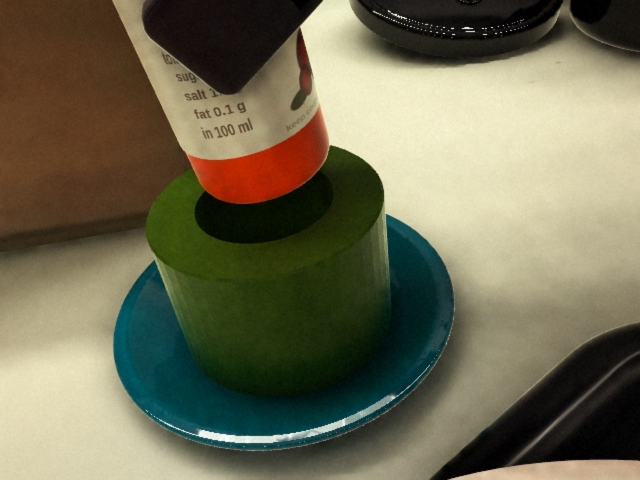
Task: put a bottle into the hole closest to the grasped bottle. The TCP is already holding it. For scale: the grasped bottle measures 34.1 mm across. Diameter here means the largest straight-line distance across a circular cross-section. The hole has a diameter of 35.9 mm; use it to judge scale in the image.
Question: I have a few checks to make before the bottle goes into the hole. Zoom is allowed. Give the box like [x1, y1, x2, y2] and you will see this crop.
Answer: [170, 90, 420, 340]
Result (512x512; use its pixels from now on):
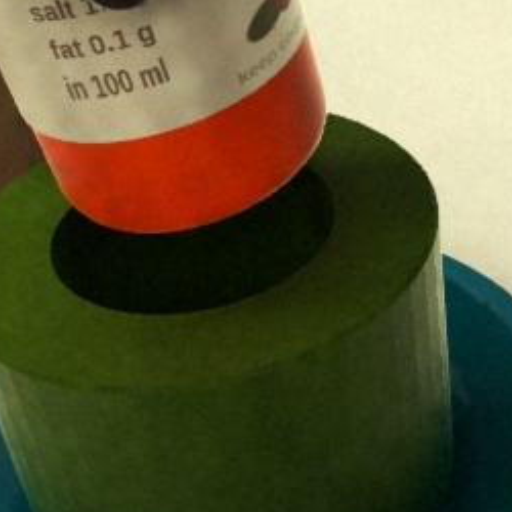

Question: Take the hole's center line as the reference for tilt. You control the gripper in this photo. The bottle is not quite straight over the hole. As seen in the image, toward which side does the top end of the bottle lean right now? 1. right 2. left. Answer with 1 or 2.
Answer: 2

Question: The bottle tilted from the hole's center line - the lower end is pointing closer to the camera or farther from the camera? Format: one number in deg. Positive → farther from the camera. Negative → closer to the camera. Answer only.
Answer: +1.4

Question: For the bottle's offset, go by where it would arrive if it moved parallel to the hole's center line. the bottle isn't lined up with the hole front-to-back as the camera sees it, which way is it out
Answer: back, away from the camera

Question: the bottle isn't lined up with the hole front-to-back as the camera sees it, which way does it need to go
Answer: forward, toward the camera
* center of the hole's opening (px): (192, 224)
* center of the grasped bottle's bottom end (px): (198, 157)
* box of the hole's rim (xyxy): [50, 148, 334, 314]
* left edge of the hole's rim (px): (50, 253)
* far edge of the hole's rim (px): (178, 153)
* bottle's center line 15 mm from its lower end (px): (159, 50)
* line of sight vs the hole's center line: 56.8°

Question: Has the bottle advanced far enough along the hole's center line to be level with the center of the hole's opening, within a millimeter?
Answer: no
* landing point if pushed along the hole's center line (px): (210, 216)
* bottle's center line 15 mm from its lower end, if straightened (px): (175, 44)
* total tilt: 7.4°
